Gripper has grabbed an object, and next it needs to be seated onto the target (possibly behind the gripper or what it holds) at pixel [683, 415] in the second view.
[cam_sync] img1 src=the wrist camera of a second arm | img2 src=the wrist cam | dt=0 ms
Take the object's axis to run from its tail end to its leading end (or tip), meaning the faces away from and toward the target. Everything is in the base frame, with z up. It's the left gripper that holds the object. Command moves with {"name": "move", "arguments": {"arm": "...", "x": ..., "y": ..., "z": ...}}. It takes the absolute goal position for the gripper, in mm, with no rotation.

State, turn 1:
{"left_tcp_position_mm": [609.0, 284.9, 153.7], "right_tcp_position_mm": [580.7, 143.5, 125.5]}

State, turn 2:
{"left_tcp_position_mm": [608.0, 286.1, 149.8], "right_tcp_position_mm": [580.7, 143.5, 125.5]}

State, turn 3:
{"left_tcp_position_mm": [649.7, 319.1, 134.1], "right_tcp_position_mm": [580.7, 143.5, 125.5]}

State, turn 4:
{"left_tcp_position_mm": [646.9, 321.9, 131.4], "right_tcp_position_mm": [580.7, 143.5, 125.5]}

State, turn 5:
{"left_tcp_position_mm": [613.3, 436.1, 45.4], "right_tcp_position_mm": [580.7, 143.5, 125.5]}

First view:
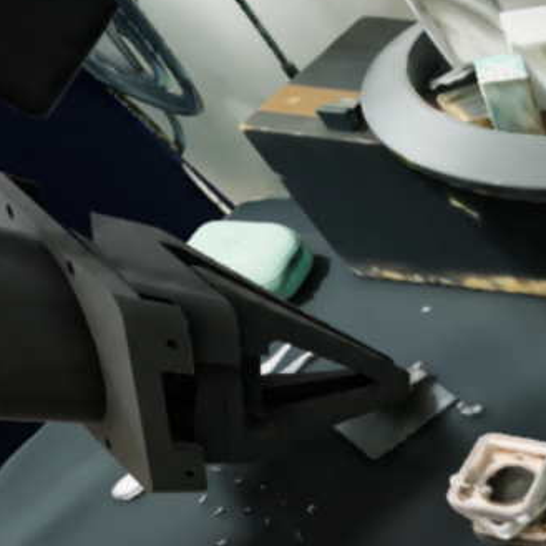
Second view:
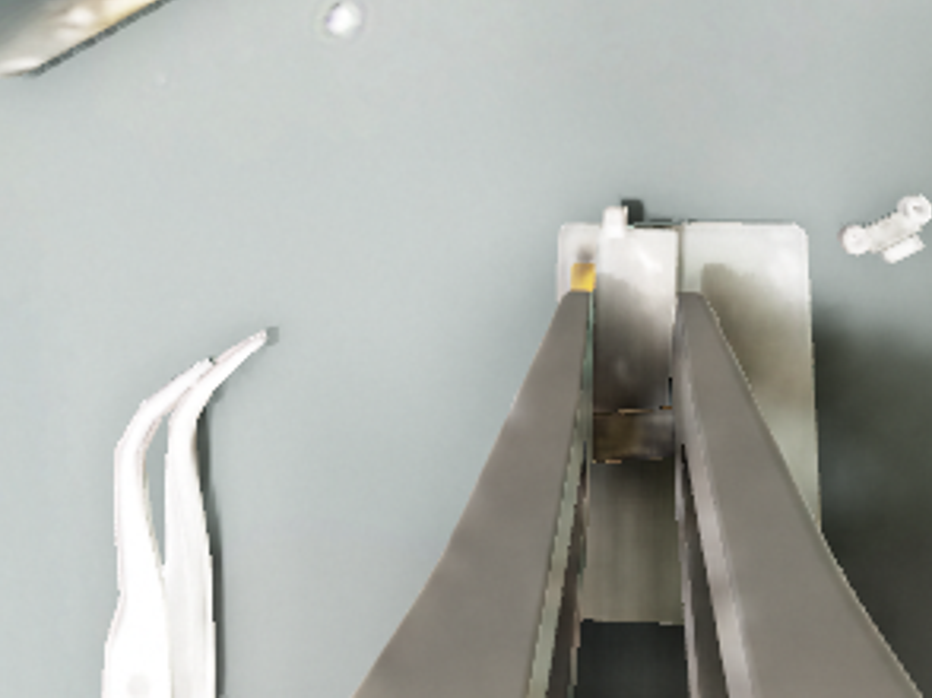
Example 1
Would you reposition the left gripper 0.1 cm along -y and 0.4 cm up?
{"name": "move", "arguments": {"arm": "left", "x": 613.3, "y": 435.1, "z": 49.4}}
